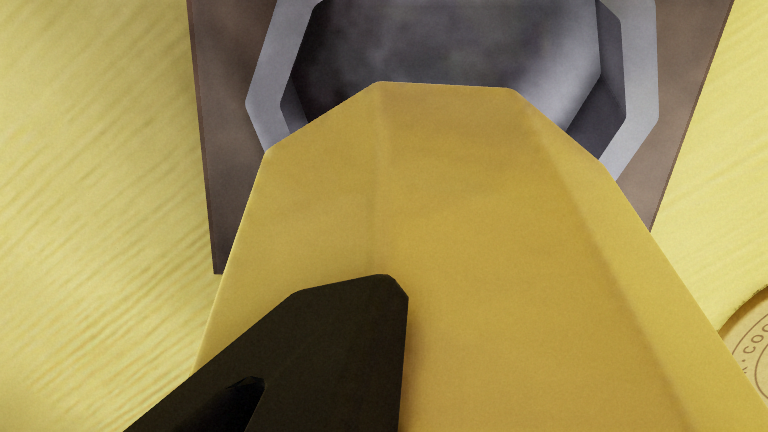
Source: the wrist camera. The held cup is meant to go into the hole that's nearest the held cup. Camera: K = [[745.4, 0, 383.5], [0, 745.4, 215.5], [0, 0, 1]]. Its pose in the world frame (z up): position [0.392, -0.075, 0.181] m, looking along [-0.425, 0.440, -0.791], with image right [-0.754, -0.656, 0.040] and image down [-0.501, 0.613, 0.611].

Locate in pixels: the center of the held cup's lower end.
(425, 257)
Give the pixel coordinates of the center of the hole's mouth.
(455, 111)
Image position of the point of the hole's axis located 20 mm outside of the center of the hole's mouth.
(466, 158)
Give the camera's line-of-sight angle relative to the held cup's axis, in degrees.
32
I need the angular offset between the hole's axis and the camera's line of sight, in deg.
31
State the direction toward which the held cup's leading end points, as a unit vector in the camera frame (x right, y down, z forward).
[-0.02, -0.49, 0.87]
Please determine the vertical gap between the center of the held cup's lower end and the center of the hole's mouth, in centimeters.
3.46
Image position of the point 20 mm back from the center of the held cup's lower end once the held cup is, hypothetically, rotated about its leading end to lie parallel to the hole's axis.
(434, 325)
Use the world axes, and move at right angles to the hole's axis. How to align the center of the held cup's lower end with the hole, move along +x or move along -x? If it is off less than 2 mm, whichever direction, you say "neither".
+x
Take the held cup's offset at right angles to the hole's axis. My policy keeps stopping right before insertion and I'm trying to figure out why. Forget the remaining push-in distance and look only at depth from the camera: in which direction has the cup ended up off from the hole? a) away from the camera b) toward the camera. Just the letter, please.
a
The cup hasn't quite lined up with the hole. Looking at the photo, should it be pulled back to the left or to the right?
It should be pulled back to the right.
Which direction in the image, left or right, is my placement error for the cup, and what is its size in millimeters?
Left, 12.2 mm
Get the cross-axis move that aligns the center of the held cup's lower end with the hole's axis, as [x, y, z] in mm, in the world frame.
[2.8, -17.7, 0.0]
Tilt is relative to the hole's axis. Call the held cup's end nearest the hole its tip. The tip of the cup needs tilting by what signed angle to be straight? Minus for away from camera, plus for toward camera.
+9°
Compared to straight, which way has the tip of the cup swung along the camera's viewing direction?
Away from the camera
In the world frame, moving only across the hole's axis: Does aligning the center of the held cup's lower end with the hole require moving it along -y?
yes
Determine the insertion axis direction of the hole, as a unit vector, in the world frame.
[0.00, 0.00, -1.00]
